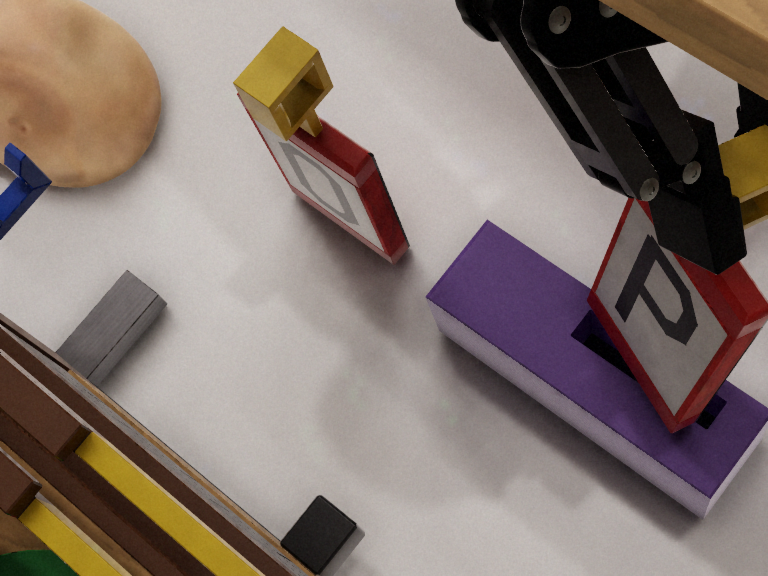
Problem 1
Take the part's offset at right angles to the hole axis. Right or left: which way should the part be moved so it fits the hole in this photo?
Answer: right
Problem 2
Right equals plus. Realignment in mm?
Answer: 2 mm
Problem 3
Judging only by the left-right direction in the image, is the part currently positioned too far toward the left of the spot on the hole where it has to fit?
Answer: Yes
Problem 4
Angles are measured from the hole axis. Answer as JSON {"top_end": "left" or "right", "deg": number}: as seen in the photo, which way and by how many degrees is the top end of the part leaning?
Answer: {"top_end": "right", "deg": 11}
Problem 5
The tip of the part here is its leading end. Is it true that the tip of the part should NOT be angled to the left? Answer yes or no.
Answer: yes
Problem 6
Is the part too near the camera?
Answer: No
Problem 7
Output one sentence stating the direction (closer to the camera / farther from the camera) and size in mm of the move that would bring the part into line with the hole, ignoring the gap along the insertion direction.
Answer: Move it 1 mm closer to the camera.
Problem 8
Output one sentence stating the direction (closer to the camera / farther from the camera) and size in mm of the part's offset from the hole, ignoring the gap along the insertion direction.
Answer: The part is 1 mm farther from the camera.
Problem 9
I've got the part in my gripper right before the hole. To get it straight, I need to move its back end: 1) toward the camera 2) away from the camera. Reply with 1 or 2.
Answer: 1
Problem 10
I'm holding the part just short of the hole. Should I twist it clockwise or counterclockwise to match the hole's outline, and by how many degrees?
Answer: Counterclockwise, 24 degrees.
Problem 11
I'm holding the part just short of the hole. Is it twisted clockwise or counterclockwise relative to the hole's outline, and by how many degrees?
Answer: Clockwise, 24 degrees.
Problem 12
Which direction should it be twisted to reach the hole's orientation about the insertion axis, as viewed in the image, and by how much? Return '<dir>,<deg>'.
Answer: counterclockwise,24
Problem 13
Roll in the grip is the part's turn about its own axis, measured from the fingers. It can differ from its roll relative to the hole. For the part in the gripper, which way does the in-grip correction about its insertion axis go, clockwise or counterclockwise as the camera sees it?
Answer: counterclockwise
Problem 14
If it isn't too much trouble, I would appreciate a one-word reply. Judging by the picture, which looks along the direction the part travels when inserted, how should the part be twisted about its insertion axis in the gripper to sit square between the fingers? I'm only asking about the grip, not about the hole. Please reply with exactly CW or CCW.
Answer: CCW
